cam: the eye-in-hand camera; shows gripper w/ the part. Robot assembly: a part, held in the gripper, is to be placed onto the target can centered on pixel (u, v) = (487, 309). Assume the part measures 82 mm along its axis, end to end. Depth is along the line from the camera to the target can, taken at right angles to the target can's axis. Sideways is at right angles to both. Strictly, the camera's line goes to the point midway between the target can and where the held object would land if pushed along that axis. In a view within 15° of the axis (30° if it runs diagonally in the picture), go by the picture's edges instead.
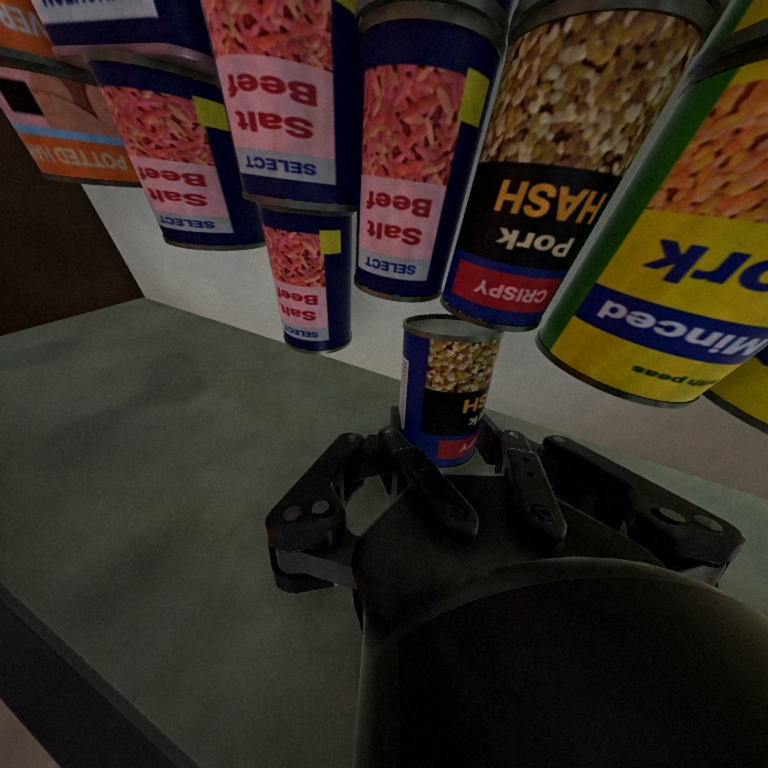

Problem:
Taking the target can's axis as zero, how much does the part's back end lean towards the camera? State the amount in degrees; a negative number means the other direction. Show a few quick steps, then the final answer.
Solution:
Leading end at [452, 322]
50 mm back along its center line: [440, 402]
If it were straight, that would be at [431, 391]
The difference has a component of 9.1 px closer to the camera
At about 0.99 px/mm, that's 9.1 / 0.99 = 9.2 mm
Its back end leans asin(9.2 / 50) = 11° that way, so its leading end points farther from the camera
=> 11
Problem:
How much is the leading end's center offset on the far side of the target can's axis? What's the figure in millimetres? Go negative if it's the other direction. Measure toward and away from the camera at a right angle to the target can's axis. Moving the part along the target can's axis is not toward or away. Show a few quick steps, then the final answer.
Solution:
Leading end at [452, 322], target can at [487, 309]
Gap along the axis ≈ 6.5 mm
Pushed straight on, it lands at [455, 311]
Its miss has a component of 9.9 px closer to the camera
Scale that way ≈ 0.67 px/mm
Offset = 9.9 / 0.67 = 14.8 mm
=> -14.8
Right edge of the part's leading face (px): [505, 328]
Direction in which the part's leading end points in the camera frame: [0.02, -0.89, -0.45]
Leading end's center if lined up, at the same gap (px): [483, 320]
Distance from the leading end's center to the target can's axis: 21.3 mm
